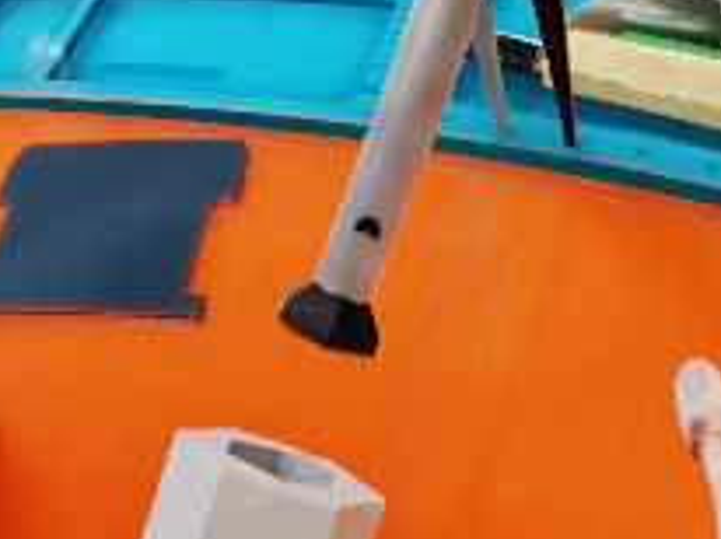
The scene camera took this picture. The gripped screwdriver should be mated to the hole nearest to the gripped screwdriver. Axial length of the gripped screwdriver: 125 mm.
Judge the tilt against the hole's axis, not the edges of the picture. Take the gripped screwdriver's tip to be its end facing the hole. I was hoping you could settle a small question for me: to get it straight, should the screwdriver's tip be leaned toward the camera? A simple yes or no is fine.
Yes
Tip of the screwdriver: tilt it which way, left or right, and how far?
3° to the right
